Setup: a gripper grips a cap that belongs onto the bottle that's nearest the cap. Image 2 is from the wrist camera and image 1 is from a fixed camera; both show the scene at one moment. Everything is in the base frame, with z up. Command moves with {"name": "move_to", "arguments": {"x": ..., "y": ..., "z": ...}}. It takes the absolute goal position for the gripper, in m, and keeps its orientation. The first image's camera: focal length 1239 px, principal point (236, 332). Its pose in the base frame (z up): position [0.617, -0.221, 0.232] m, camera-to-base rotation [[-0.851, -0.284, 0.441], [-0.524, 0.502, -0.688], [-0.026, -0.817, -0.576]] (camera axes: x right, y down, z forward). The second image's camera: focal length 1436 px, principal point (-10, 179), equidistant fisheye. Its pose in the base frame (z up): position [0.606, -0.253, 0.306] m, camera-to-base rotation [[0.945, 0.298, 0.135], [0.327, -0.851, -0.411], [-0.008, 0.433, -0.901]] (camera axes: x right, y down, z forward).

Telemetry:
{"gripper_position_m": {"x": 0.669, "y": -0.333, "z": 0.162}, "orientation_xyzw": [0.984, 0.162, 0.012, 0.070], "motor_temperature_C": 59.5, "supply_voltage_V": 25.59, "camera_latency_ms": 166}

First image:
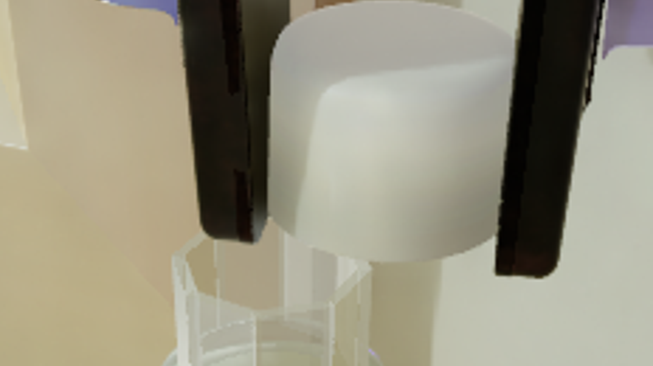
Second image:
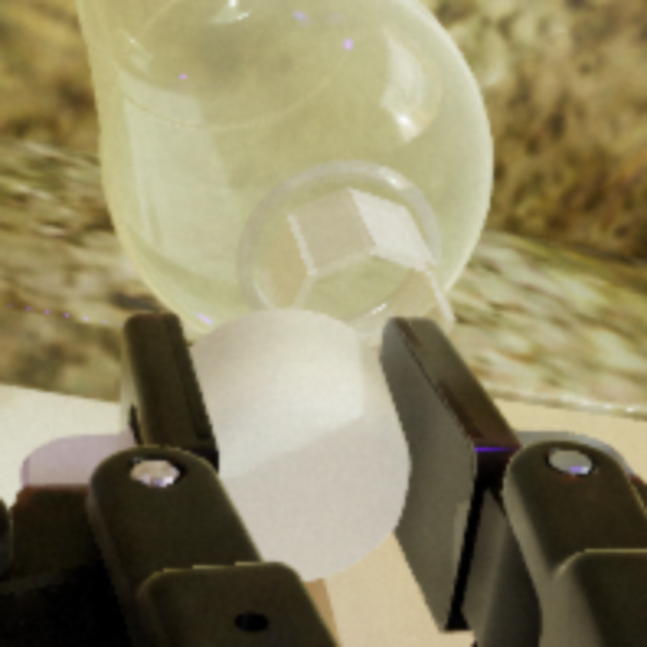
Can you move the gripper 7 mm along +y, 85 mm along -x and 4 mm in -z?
{"name": "move_to", "arguments": {"x": 0.584, "y": -0.326, "z": 0.158}}
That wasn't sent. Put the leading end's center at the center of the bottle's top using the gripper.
{"name": "move_to", "arguments": {"x": 0.677, "y": -0.321, "z": 0.158}}
